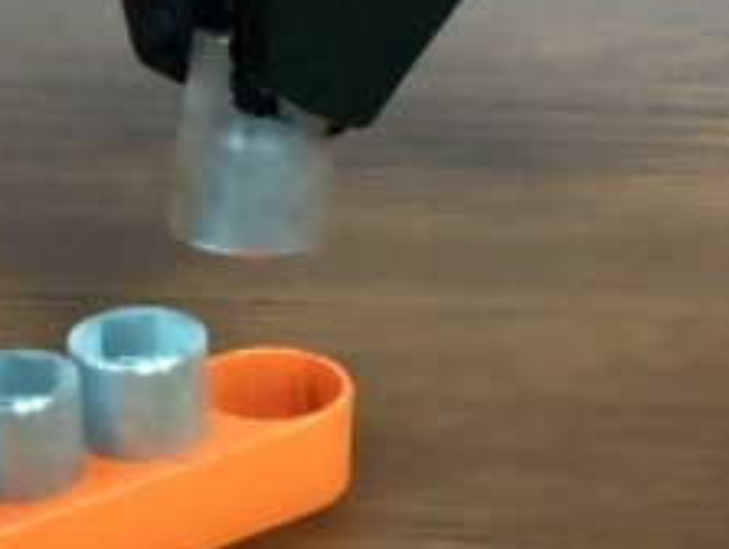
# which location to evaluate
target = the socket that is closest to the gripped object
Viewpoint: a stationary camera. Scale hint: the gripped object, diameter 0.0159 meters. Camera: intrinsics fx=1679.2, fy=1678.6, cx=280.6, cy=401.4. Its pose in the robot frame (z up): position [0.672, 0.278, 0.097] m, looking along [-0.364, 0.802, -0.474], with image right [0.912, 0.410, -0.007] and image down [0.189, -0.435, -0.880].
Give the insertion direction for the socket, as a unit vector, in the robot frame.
[0.00, 0.00, -1.00]
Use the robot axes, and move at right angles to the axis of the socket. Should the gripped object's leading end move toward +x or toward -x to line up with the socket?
+x
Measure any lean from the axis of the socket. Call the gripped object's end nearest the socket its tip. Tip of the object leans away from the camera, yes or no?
No
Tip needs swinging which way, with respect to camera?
Away from the camera.
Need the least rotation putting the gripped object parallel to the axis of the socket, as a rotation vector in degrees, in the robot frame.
[14, -3, 0]
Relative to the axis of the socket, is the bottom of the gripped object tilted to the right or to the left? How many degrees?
Left, 8°
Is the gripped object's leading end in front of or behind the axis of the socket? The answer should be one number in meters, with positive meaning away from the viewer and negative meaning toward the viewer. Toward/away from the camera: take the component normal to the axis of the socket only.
-0.0024
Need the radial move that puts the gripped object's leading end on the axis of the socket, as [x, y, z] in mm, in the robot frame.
[1.2, 3.2, 0.0]
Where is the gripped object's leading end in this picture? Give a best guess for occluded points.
(244, 241)
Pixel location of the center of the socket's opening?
(269, 384)
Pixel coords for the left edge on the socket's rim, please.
(195, 385)
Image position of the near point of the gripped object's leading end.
(246, 257)
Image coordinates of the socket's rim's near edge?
(270, 419)
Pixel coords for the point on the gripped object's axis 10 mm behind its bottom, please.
(257, 144)
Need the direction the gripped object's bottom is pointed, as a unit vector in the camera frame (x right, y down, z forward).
[-0.14, 0.95, 0.29]
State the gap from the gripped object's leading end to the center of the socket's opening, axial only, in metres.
0.0179 m
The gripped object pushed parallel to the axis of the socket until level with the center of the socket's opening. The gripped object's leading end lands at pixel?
(247, 394)
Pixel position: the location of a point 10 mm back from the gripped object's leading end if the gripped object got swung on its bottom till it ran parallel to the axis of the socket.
(242, 148)
